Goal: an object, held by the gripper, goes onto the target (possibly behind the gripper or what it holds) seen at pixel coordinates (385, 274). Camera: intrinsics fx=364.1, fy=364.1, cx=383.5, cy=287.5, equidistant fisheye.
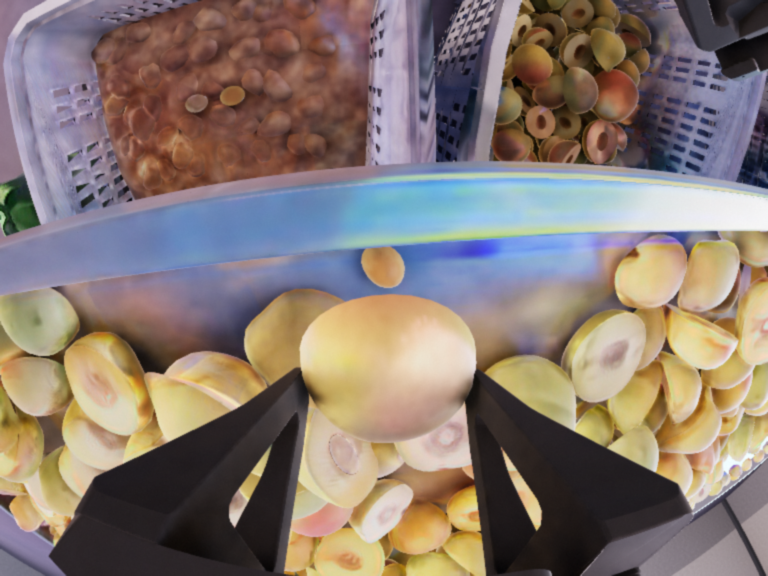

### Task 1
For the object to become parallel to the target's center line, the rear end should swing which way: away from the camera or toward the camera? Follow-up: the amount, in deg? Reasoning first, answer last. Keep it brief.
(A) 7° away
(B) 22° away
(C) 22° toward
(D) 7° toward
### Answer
If it were straight, the object would be seen about 44° from end-on
It's seen about 51° from end-on
Its rear end leans 51 - 44 = 7° away from the camera, so its leading end points toward the camera
So: D
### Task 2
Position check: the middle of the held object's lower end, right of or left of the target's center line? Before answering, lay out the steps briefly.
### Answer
Leading end at (388, 360), target at (385, 274)
Gap along the axis ≈ 53.3 mm
Pushed straight on, it lands at (373, 275)
Its miss has a component of 12.0 px left
Scale that way ≈ 2.3 px/mm
Offset = 12.0 / 2.3 = 5.2 mm
So: Left
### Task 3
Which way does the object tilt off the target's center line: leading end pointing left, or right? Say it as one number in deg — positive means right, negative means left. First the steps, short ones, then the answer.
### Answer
Leading end at (388, 360)
20 mm back along its center line: (389, 414)
If it were straight, that would be at (398, 409)
The difference has a component of 10.2 px left
At about 3.58 px/mm, that's 10.2 / 3.58 = 2.8 mm
Its rear end leans asin(2.8 / 20) = 8° that way, so its leading end points right
So: 8
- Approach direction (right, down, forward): [-0.12, -0.53, 0.84]
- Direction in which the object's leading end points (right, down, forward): [0.01, -0.64, 0.77]
